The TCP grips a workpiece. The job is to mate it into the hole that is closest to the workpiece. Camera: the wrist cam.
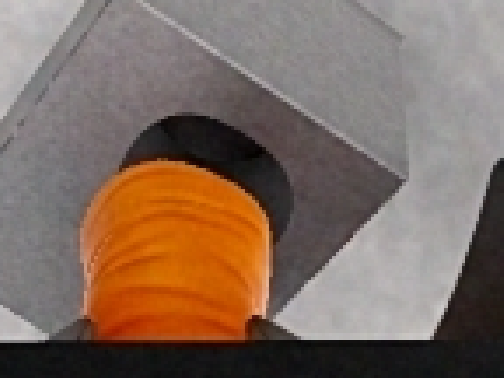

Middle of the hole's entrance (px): (199, 194)
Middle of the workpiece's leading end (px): (171, 229)
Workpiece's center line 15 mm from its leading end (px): (170, 301)
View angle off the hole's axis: 37.8 deg
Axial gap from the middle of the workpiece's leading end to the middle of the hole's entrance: 14.9 mm
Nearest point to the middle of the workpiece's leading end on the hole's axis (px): (186, 250)
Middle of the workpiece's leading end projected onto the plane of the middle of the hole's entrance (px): (185, 174)

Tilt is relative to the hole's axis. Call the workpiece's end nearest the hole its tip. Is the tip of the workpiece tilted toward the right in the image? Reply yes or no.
no

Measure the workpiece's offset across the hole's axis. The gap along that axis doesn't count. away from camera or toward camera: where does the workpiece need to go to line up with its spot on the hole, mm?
away from camera, 3.3 mm

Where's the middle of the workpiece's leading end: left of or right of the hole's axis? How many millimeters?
3.2 mm left

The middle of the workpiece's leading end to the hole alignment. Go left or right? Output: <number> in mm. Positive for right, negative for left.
3.2

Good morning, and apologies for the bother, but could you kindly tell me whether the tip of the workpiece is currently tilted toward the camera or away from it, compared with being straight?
Toward
